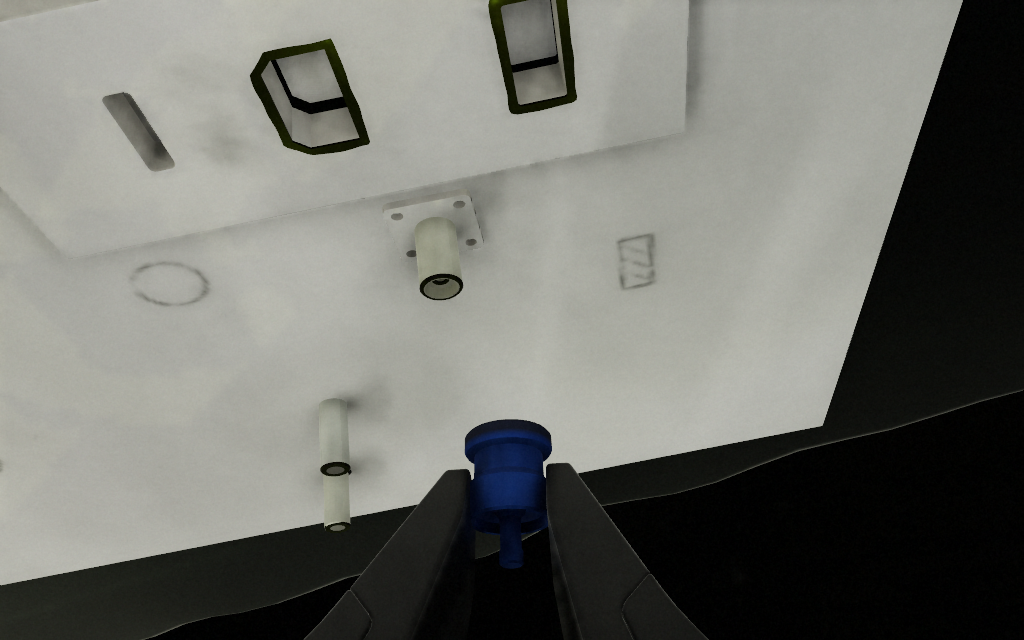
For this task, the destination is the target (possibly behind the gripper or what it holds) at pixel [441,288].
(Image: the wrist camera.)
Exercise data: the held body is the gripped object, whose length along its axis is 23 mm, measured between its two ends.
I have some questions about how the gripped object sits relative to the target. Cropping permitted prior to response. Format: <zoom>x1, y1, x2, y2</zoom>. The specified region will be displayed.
<zoom>230, 200, 670, 640</zoom>
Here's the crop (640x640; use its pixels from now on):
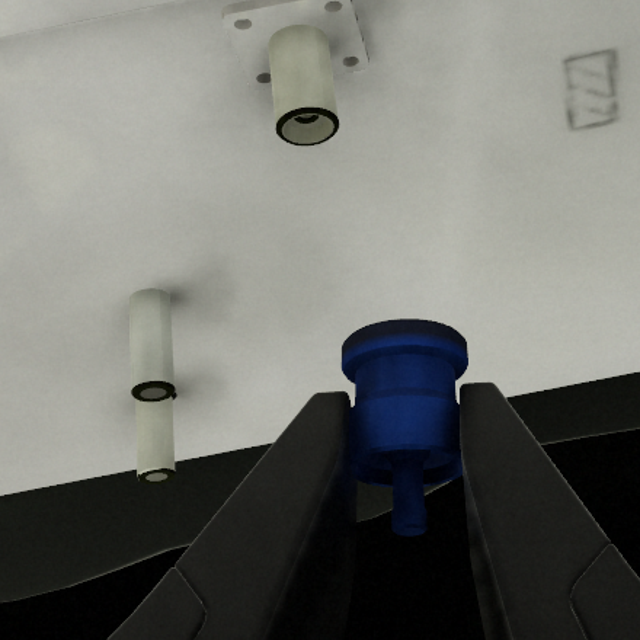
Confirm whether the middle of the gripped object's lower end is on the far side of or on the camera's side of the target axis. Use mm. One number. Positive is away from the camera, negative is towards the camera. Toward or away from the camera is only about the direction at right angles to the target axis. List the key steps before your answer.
Leading end at (404, 343), target at (308, 129)
Gap along the axis ≈ 35.6 mm
Pushed straight on, it lands at (366, 104)
Its miss has a component of 16.4 px towards the camera
Scale that way ≈ 4.45 px/mm
Offset = 16.4 / 4.45 = 3.7 mm
Answer: -3.7
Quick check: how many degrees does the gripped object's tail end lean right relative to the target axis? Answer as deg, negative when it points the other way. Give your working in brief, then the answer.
Leading end at (404, 343)
20 mm back along its center line: (408, 509)
If it were straight, that would be at (429, 506)
The difference has a component of 21.9 px left
At about 9.13 px/mm, that's 21.9 / 9.13 = 2.4 mm
Its tail end leans asin(2.4 / 20) = 7° that way, so its leading end points right
Answer: -7
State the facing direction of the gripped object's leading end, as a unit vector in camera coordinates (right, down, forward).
[-0.02, -0.84, 0.54]
